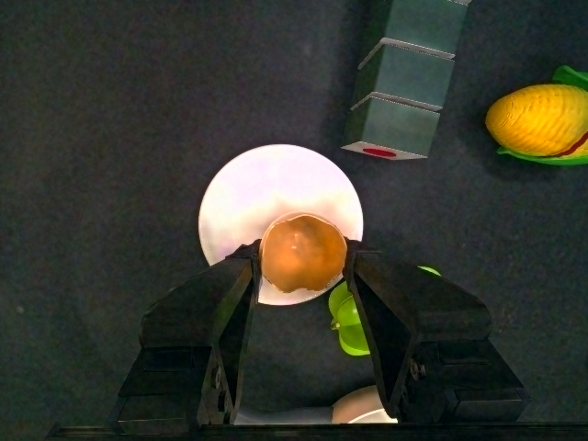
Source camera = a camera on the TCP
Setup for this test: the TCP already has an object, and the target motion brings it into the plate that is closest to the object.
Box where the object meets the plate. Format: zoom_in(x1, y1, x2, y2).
zoom_in(80, 50, 420, 390)
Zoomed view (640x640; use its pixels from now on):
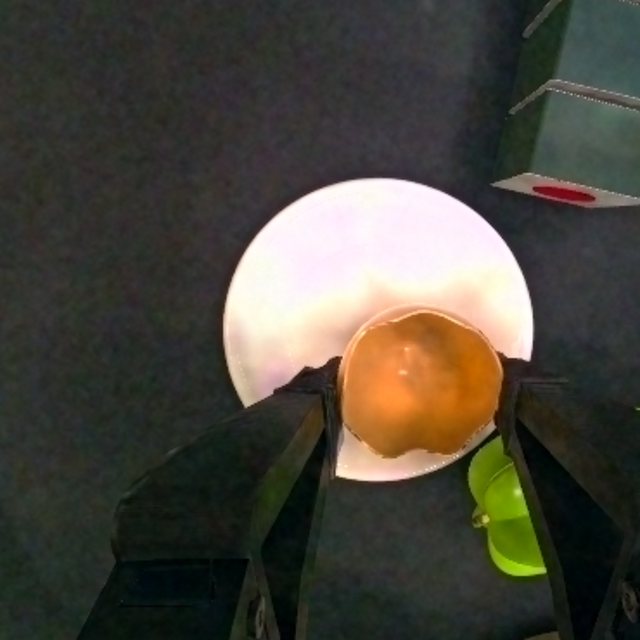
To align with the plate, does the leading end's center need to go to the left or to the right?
left
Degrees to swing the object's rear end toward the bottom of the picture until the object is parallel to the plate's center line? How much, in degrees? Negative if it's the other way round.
-11
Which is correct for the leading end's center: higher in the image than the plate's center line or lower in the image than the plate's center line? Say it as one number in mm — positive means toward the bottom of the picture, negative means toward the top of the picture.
1
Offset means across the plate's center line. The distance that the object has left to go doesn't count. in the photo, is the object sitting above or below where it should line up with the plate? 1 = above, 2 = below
2
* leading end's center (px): (404, 345)
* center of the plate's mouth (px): (380, 338)
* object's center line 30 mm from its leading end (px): (422, 393)
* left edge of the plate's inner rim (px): (237, 341)
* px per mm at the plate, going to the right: 3.1
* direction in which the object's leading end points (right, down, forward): [-0.16, -0.37, 0.92]
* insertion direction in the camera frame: [-0.08, -0.19, 0.98]
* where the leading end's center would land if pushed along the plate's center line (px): (402, 341)
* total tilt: 12 degrees
